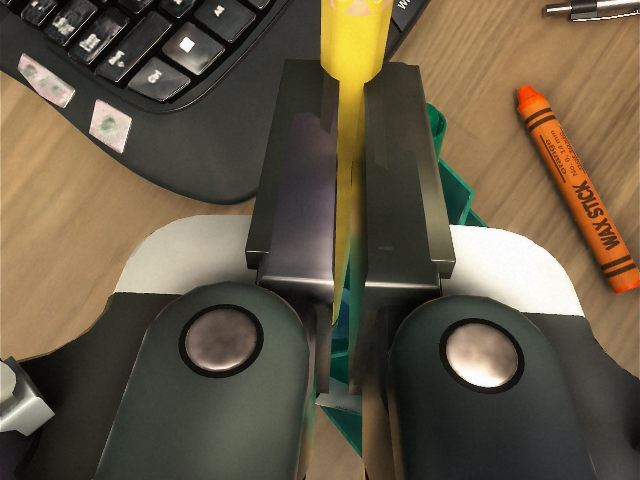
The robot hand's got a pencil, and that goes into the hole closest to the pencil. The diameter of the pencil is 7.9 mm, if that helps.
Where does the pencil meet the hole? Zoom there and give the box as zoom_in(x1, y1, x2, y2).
zoom_in(310, 270, 410, 370)
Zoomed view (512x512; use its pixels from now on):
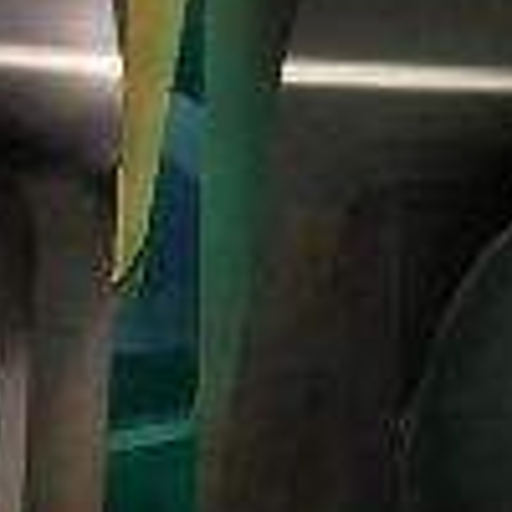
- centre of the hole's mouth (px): [137, 220]
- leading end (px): [86, 278]
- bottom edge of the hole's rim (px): [138, 292]
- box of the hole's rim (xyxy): [67, 149, 208, 292]
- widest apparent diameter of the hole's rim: 143 px
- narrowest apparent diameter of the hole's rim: 139 px
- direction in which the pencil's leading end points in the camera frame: [-0.01, 0.36, 0.93]
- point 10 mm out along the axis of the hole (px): [122, 216]
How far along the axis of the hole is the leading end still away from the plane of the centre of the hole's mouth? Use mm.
Can't tell exactly when looking along the axis: probably 34 to 61 mm. A look from the side would help.
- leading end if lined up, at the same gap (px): [40, 195]
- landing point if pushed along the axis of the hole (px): [174, 286]
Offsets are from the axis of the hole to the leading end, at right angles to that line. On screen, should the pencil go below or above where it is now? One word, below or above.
above
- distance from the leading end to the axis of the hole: 6.9 mm
